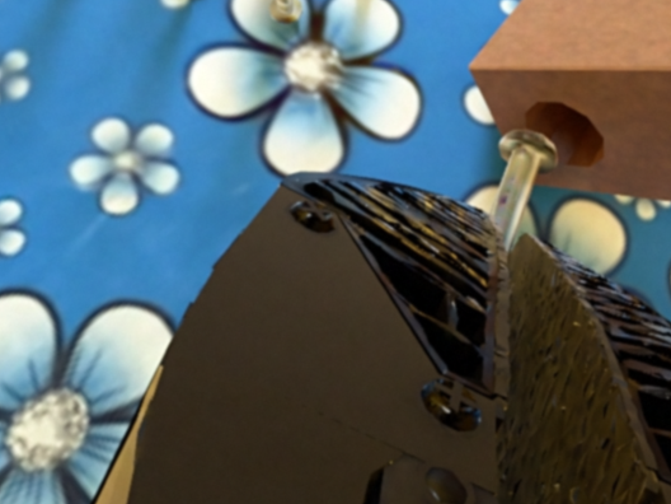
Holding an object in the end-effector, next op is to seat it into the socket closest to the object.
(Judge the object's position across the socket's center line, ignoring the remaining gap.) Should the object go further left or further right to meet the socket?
right
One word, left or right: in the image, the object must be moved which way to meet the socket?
right
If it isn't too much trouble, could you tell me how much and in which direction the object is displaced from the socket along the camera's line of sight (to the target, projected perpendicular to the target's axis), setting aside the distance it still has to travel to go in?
6.0 mm away from the camera
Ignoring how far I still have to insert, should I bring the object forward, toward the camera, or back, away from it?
I should bring it forward.
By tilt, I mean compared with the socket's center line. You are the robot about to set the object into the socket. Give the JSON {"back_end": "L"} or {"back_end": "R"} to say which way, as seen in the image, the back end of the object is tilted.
{"back_end": "R"}
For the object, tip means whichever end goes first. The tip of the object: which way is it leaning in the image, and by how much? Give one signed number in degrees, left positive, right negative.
11°
